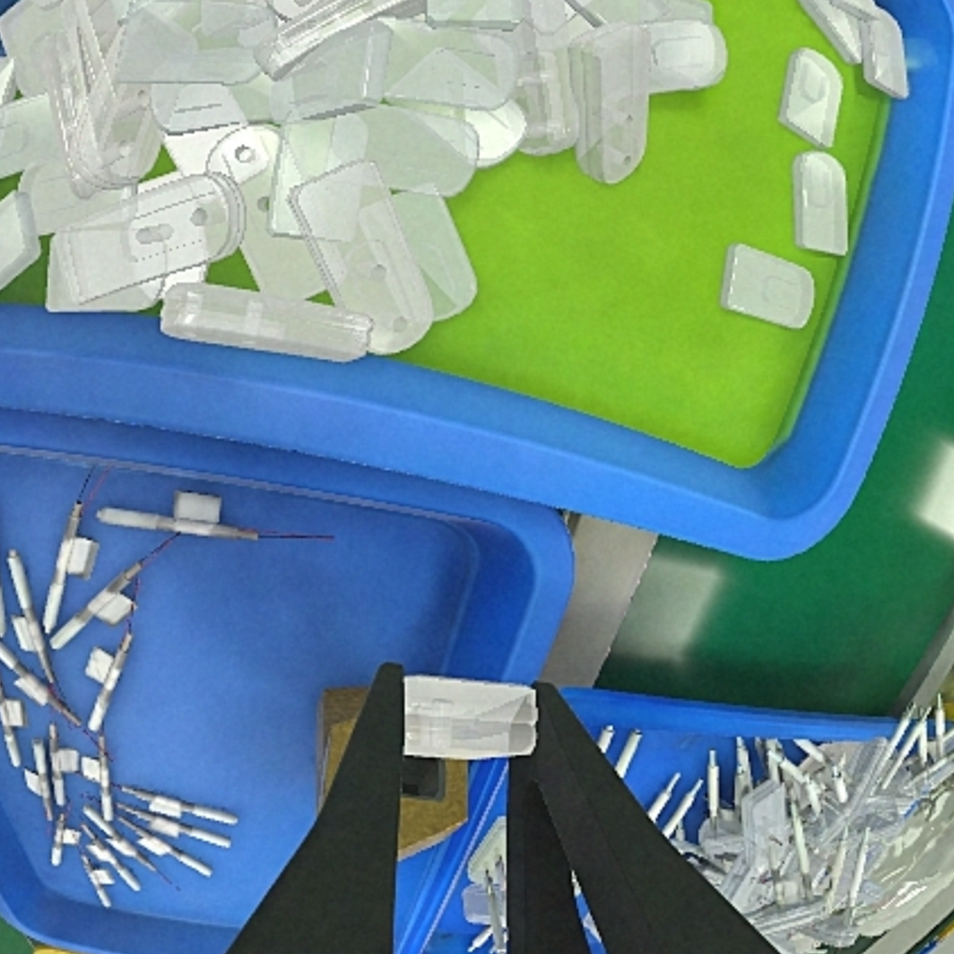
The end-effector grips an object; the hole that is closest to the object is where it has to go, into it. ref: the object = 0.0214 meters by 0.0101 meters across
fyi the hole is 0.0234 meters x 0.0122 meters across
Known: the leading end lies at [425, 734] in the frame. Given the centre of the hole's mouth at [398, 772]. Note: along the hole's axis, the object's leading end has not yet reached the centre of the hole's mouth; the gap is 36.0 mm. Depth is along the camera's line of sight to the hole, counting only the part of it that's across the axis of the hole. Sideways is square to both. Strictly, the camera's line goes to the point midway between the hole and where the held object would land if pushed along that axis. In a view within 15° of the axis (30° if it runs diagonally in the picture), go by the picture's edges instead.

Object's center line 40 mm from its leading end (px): [459, 719]
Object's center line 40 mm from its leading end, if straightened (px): [480, 642]
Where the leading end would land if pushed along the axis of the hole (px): [396, 781]
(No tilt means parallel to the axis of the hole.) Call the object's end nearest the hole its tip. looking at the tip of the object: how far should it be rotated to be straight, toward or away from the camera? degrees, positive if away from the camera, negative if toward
-19°
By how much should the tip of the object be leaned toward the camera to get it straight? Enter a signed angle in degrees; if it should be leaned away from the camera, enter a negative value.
19°
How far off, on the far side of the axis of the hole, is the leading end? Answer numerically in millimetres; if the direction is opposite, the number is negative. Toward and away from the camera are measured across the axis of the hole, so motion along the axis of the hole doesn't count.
-2.8
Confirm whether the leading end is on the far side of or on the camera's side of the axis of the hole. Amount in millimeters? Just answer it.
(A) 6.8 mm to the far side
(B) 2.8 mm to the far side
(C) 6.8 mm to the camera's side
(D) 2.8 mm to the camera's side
D
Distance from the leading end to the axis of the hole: 2.9 mm
